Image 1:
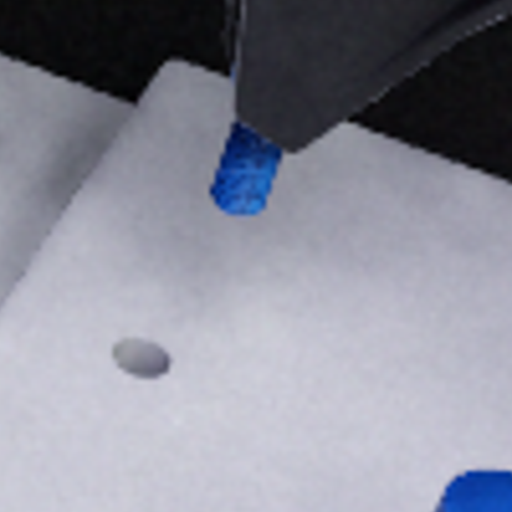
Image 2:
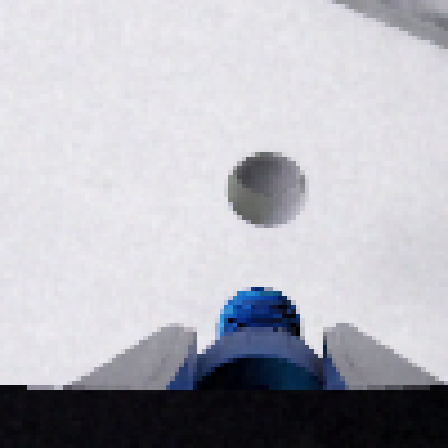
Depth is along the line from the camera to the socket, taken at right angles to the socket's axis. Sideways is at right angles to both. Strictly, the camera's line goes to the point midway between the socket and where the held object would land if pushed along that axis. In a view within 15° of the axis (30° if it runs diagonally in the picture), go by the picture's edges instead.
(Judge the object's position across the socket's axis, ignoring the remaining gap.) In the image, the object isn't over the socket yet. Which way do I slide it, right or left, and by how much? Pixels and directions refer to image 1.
Left, 5.0 mm
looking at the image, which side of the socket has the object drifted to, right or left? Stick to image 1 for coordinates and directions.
right
